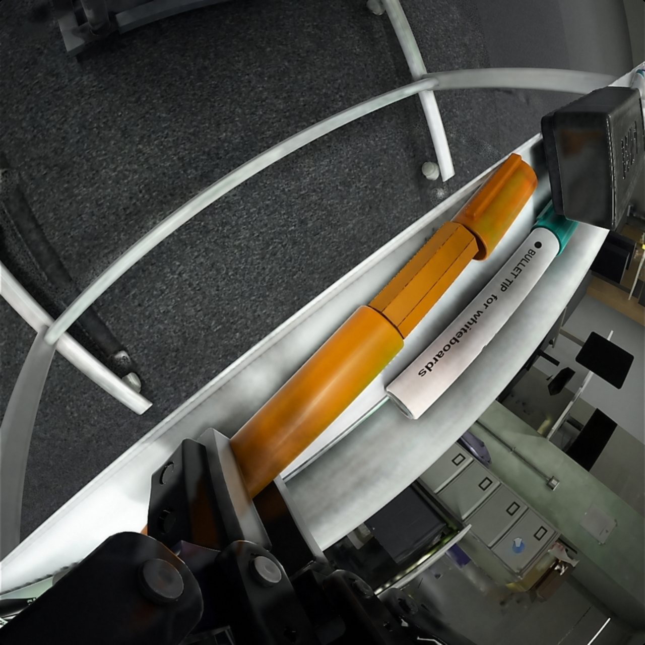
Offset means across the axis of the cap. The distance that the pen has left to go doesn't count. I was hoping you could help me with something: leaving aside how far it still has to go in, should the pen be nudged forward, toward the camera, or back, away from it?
back
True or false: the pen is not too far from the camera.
True
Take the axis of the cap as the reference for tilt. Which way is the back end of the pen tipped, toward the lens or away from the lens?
Toward the lens
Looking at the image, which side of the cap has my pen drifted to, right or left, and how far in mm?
Left, 2.3 mm
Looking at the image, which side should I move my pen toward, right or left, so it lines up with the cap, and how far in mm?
Right, 2.3 mm
